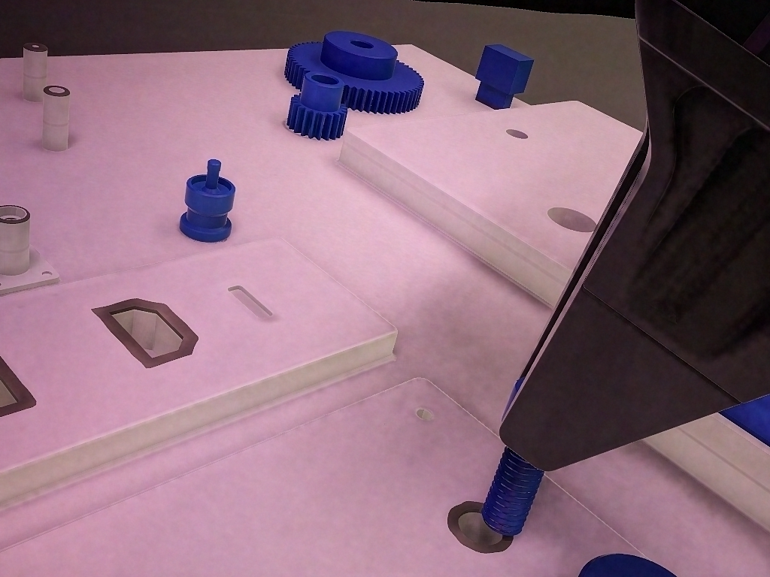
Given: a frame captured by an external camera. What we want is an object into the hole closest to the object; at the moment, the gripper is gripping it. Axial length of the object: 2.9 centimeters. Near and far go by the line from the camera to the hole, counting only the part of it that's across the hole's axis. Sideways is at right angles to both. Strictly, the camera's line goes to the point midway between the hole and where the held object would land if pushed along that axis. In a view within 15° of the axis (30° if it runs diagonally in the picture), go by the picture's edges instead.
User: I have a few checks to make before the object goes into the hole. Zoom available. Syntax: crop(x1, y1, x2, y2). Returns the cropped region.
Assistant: crop(430, 417, 590, 577)
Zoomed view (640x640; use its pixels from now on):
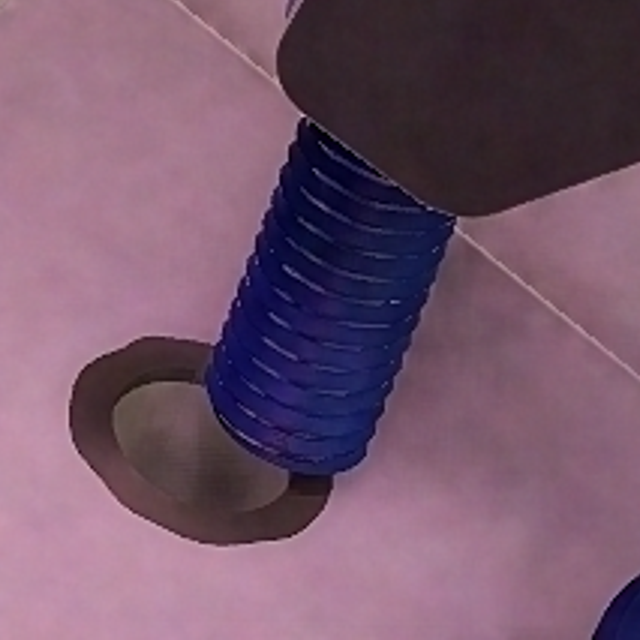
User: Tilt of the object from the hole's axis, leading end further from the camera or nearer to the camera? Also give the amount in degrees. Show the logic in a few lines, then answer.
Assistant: If it were straight, the object would be seen about 48° from end-on
It's seen about 54° from end-on
Its back end leans 54 - 48 = 6° further from the camera, so its leading end points nearer to the camera
Answer: 6° nearer
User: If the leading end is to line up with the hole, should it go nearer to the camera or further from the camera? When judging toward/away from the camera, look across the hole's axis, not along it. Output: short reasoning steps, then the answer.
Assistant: Leading end at [284, 416], hole at [203, 438]
Gap along the axis ≈ 0.8 mm
Pushed straight in, it lands at [279, 428]
Its miss has a component of 41.6 px further from the camera
Scale that way ≈ 14.62 px/mm
Offset = 41.6 / 14.62 = 2.8 mm
Answer: Nearer
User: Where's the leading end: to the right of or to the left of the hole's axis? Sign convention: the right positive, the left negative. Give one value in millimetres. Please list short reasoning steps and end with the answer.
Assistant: Leading end at [284, 416], hole at [203, 438]
Gap along the axis ≈ 0.8 mm
Pushed straight in, it lands at [279, 428]
Its miss has a component of 66.4 px to the right
Scale that way ≈ 21.71 px/mm
Offset = 66.4 / 21.71 = 3.1 mm
Answer: 3.1
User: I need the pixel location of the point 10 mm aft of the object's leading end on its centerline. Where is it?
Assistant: [349, 249]
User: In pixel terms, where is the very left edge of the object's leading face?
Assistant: [201, 380]
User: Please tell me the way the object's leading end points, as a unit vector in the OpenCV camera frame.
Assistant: [-0.24, 0.88, 0.40]
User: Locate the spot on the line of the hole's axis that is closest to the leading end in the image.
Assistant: [207, 427]
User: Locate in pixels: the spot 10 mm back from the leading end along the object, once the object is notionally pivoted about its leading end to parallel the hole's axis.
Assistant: [347, 264]
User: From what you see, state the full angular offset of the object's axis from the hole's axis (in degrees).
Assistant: 6
